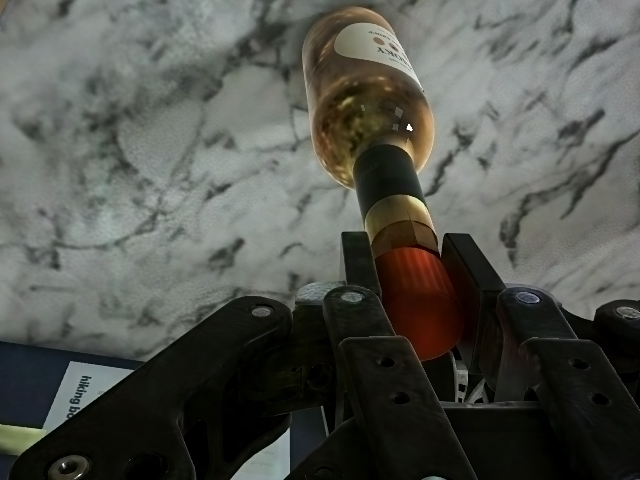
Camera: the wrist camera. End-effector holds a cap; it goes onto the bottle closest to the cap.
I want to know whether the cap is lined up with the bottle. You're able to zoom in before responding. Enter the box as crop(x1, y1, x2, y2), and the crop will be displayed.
crop(310, 140, 530, 360)
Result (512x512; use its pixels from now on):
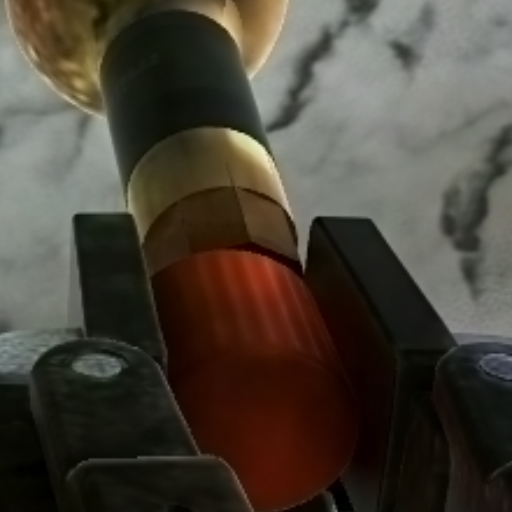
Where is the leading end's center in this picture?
[220, 331]
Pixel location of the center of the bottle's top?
[235, 303]
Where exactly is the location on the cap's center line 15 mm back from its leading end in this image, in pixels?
[243, 413]
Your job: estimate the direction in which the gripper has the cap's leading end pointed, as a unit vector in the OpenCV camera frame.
[-0.04, -0.53, 0.85]
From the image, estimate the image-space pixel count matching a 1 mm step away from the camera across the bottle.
6.2
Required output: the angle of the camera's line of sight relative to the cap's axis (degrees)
37.0
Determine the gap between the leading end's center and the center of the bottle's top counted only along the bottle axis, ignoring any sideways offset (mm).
9.5
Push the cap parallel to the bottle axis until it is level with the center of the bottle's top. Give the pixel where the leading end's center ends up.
[207, 280]
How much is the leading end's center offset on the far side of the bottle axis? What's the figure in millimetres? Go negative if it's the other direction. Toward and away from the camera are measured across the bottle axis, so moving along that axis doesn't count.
-4.6
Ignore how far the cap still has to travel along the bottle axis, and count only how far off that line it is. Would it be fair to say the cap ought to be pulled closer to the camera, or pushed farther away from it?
pushed
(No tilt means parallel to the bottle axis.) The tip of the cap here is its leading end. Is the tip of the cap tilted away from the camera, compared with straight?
Yes
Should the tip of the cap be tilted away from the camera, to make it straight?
No
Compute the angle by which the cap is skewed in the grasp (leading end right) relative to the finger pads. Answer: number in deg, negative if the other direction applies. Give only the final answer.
-0.9
